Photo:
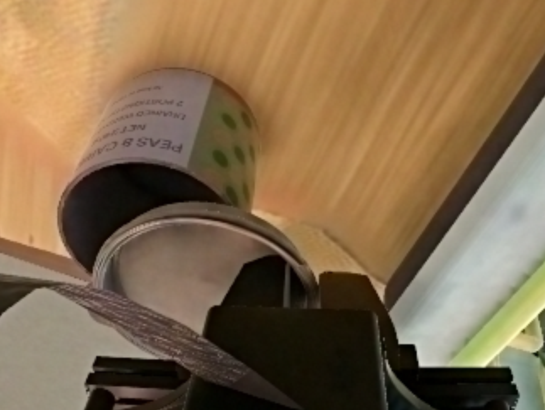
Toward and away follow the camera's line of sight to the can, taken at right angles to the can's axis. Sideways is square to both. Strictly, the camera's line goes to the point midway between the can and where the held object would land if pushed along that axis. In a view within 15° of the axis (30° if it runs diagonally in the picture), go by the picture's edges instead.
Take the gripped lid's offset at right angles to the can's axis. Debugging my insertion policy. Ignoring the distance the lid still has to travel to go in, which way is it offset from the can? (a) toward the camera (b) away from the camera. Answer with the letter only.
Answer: a
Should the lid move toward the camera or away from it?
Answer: away
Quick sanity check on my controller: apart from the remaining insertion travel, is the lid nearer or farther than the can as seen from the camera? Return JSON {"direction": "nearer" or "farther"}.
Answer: {"direction": "nearer"}
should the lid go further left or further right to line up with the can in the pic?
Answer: further left
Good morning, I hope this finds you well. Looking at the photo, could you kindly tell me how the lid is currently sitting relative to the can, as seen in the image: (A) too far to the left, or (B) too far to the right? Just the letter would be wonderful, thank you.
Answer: B
